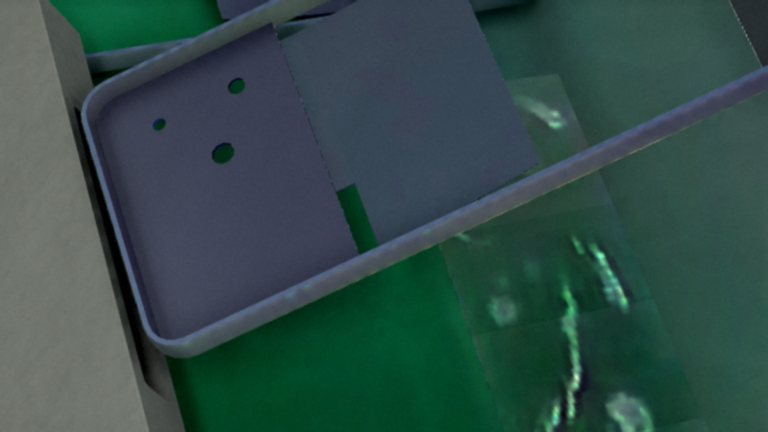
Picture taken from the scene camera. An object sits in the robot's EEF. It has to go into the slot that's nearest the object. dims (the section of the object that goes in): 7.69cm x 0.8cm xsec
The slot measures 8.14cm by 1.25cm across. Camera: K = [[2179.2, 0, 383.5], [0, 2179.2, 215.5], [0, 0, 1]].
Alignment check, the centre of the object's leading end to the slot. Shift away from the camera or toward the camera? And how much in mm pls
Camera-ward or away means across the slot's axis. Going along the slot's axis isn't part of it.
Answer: Away, 9.9 mm

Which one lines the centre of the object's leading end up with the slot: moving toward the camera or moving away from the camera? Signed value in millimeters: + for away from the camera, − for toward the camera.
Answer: +9.9

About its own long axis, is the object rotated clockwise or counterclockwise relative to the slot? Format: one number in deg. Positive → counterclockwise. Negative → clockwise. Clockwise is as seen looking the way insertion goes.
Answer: +0.9

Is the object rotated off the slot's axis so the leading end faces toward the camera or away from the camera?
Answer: Toward

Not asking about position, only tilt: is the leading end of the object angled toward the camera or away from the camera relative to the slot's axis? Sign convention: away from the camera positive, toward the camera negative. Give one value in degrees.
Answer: -2.9

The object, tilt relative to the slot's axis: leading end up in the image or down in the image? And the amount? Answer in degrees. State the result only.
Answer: Up, 0.4 degrees
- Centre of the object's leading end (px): (116, 228)
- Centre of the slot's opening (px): (119, 248)
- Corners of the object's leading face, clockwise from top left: (75, 106), (88, 122), (159, 357), (145, 344)
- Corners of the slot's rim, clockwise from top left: (72, 103), (97, 128), (170, 404), (144, 382)
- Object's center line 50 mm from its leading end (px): (311, 133)
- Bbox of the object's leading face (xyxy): [75, 106, 159, 357]
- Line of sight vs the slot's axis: 73.7 degrees
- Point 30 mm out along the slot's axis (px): (232, 193)
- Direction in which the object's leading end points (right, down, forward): [-0.90, 0.43, 0.12]
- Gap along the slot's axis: 4.2 mm
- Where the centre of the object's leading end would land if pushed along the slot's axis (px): (100, 236)
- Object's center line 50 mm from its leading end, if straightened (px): (308, 133)
